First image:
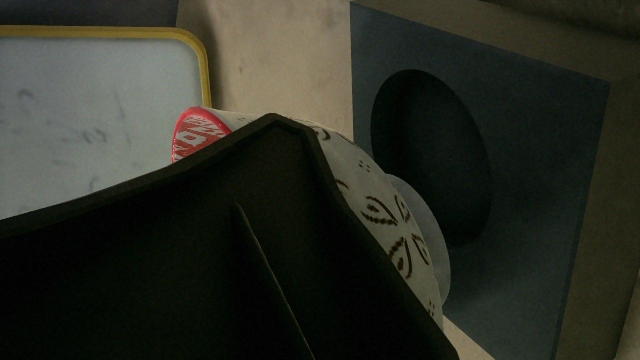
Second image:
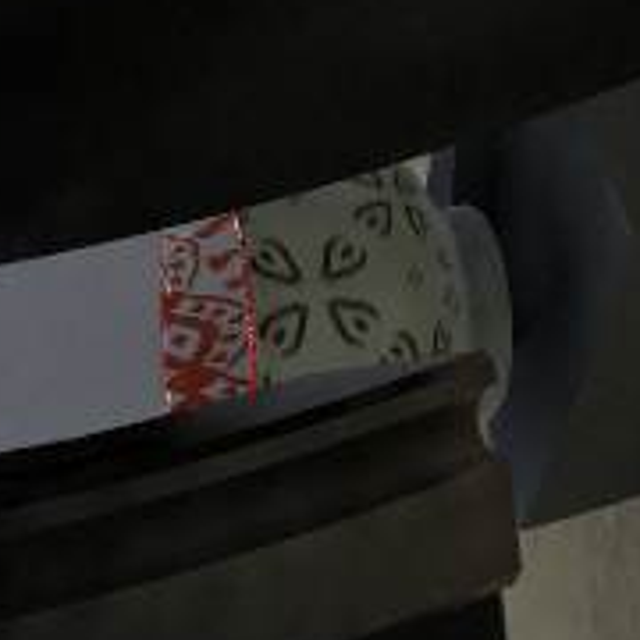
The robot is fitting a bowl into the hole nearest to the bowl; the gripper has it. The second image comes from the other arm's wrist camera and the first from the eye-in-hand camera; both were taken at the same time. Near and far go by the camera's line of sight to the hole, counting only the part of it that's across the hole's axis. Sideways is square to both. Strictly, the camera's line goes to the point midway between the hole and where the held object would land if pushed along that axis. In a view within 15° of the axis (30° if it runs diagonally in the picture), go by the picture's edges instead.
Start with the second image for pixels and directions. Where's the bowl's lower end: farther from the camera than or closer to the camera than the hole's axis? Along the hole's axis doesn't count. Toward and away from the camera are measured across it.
Closer
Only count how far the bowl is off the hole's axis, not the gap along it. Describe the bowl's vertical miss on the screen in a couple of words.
Too far down
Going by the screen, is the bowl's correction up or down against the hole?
The correction is up on the screen.
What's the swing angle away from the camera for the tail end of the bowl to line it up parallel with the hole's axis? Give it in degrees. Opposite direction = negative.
-1
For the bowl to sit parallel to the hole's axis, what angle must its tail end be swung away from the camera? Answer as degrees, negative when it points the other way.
-1
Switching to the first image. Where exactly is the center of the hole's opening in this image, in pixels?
[423, 161]
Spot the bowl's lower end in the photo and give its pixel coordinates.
[403, 242]
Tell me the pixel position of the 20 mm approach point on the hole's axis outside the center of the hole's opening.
[373, 179]
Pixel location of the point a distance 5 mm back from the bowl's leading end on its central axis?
[391, 247]
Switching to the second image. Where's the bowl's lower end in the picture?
[478, 312]
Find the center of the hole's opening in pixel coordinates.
[493, 229]
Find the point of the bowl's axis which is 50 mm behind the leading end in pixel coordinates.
[242, 364]
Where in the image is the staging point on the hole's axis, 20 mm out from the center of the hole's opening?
[406, 251]
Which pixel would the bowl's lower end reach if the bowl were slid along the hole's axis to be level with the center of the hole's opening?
[527, 299]
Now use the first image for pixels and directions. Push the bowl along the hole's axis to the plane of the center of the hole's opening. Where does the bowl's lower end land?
[429, 231]
